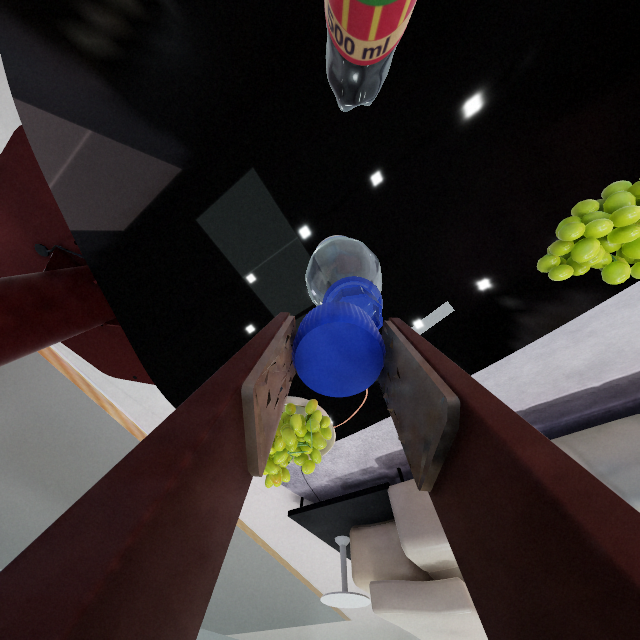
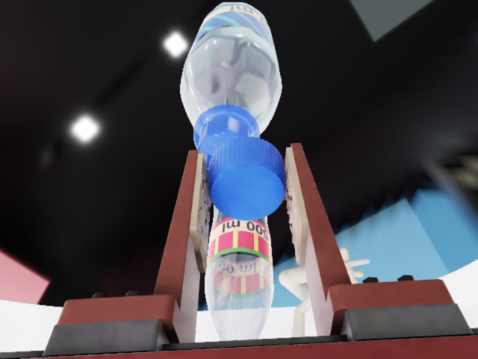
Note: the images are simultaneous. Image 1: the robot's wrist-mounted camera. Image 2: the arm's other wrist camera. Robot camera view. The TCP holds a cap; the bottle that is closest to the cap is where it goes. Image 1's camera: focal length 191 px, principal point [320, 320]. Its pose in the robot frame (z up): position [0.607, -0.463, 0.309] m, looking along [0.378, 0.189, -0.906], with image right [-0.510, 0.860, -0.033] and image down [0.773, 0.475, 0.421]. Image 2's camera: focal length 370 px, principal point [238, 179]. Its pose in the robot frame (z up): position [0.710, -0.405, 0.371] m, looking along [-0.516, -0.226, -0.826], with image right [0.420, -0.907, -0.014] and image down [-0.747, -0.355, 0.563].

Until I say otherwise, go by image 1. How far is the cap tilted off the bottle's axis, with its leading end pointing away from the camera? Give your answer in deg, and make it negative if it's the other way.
4

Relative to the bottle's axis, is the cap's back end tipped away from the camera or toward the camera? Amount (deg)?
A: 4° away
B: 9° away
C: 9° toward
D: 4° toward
D

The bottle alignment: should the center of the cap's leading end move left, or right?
right

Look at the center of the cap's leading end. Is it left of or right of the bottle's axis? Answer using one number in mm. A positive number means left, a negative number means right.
10

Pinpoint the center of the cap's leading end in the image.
[336, 339]

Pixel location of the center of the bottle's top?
[356, 319]

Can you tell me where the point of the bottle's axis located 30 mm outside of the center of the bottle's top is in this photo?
[369, 359]

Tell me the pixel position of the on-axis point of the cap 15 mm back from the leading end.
[338, 360]

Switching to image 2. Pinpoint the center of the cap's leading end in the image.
[246, 168]

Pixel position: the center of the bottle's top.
[225, 154]

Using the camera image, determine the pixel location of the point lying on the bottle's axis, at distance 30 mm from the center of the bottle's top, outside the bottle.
[221, 194]

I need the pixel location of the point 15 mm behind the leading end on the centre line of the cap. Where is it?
[247, 192]

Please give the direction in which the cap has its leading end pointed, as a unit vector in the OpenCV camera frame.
[-0.01, -0.61, 0.79]

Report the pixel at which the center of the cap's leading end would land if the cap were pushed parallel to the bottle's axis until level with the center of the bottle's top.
[246, 149]

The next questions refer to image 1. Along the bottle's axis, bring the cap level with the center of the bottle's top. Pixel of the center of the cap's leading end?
[335, 321]
